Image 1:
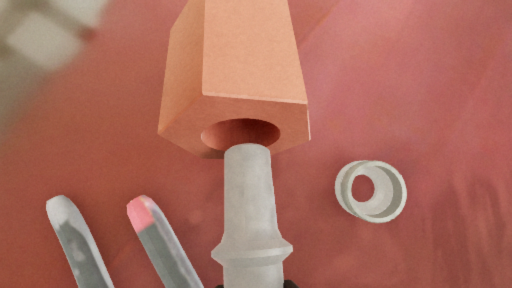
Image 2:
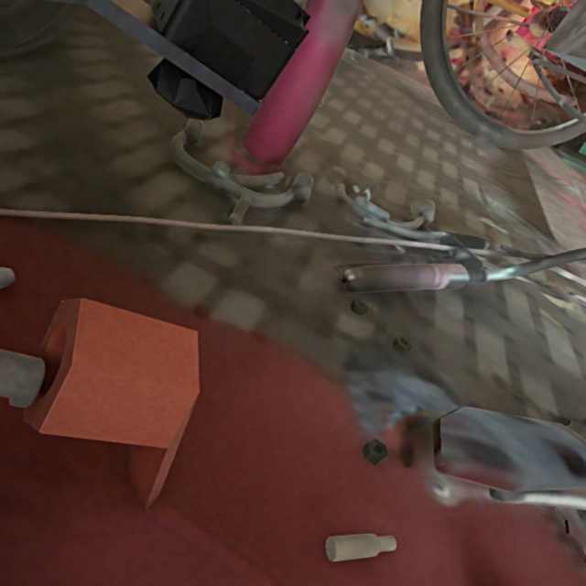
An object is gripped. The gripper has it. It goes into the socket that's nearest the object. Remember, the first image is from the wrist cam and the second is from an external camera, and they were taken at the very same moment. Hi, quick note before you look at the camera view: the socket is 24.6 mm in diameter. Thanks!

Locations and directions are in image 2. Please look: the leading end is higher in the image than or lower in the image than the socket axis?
lower

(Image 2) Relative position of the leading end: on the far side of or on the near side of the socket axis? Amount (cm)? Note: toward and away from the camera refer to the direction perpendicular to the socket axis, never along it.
far side, 0.70 cm

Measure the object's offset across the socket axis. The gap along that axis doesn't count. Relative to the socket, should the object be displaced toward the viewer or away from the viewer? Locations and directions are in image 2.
Toward the viewer

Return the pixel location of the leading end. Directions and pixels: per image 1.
(247,151)

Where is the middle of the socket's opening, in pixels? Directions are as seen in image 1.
(241,138)

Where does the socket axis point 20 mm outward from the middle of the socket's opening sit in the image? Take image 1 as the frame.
(244,203)

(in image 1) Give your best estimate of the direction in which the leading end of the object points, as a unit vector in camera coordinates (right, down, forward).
[-0.07, -0.91, 0.41]

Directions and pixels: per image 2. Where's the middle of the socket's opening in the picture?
(50,360)

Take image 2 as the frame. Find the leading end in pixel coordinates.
(35,383)

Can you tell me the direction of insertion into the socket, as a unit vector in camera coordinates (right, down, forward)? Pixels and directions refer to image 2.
[0.74, 0.30, 0.60]

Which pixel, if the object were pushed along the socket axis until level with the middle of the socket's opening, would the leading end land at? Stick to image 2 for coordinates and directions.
(38,383)

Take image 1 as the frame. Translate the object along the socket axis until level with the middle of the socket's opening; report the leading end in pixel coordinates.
(247,149)
